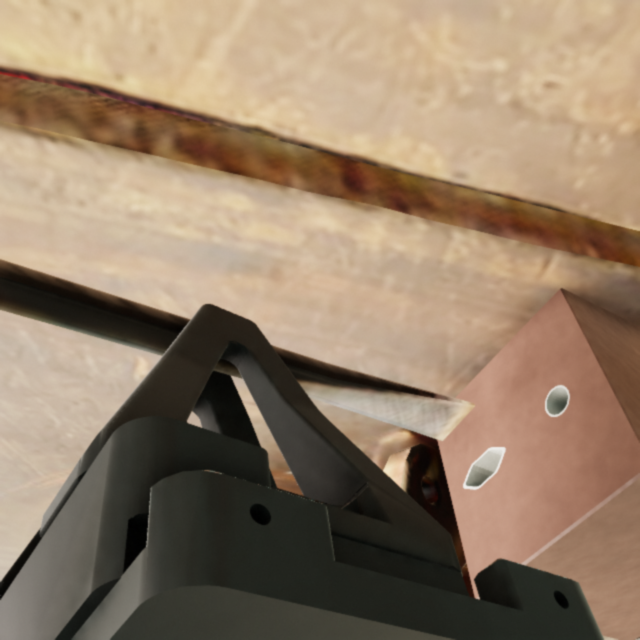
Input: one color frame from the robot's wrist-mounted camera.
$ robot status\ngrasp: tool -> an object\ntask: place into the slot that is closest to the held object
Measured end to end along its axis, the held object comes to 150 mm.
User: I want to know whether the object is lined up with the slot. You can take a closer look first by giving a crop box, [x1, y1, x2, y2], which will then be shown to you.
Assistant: [270, 260, 640, 630]
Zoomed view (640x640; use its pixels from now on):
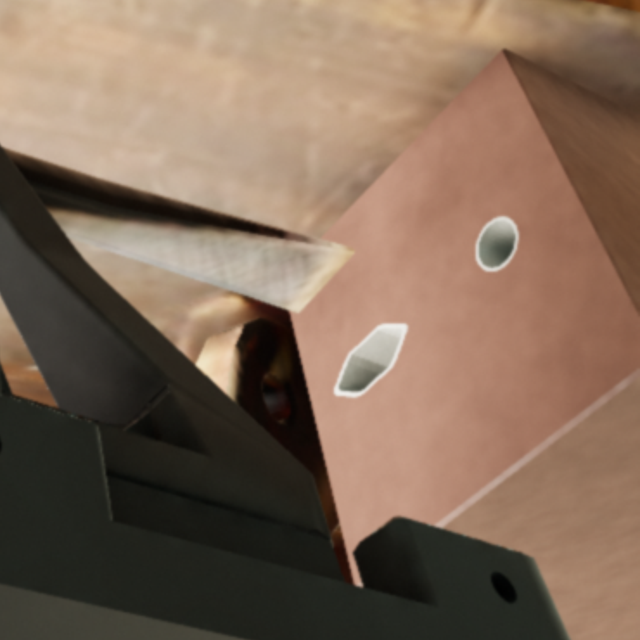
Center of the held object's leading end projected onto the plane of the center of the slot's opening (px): (406, 311)
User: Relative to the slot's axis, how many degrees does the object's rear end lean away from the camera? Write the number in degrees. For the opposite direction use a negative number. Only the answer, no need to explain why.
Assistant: -7
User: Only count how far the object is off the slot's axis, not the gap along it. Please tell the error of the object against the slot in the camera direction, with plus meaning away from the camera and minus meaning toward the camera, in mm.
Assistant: -6 mm
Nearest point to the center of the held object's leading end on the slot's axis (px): (288, 332)
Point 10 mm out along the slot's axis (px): (326, 345)
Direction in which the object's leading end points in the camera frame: [0.83, 0.29, 0.48]
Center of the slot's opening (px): (369, 360)
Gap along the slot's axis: 18 mm
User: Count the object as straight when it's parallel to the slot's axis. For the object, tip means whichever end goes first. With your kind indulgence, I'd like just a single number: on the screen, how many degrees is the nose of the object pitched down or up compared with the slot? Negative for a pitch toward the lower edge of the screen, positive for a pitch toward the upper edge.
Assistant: +3°
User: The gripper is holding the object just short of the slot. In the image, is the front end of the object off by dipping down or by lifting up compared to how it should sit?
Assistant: up
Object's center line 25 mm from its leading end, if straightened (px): (205, 236)
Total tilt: 8°
